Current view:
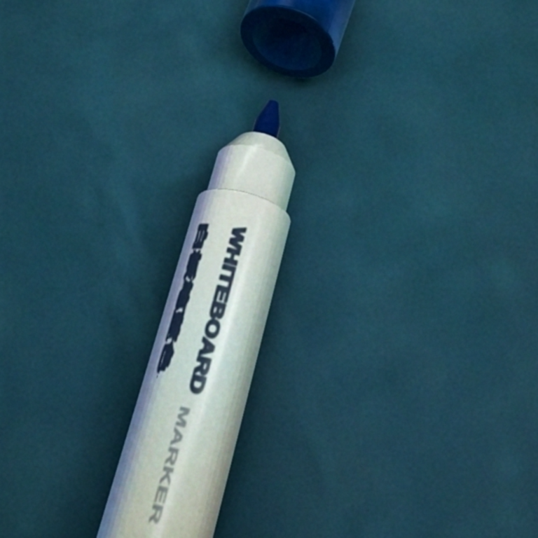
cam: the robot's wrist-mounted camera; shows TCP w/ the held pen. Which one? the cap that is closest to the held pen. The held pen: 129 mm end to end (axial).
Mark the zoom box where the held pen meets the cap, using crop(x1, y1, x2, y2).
crop(120, 0, 440, 320)
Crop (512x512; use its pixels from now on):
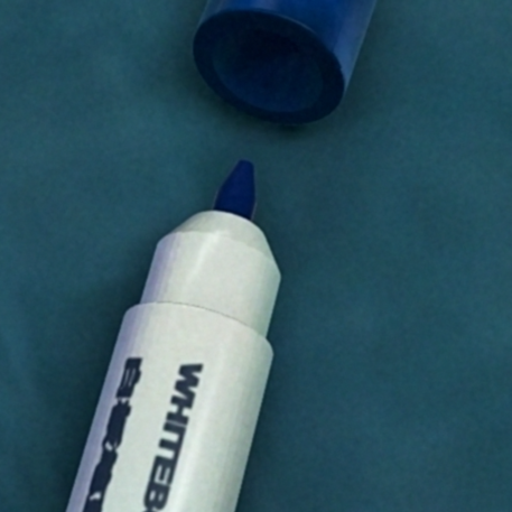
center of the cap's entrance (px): [267, 72]
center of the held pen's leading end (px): [245, 165]
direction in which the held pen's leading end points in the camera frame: [0.24, -0.93, 0.27]
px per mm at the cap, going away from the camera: 5.4
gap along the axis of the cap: 17 mm
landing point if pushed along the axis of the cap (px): [292, 39]
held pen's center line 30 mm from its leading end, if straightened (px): [151, 417]

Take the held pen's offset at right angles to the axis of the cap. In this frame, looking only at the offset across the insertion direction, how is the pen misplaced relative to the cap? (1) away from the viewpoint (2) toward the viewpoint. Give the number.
2

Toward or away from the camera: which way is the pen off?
Toward the camera

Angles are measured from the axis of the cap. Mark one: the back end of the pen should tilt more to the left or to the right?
left

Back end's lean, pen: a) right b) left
a

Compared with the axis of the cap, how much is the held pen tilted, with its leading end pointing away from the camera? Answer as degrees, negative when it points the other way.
-1
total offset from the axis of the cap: 7 mm
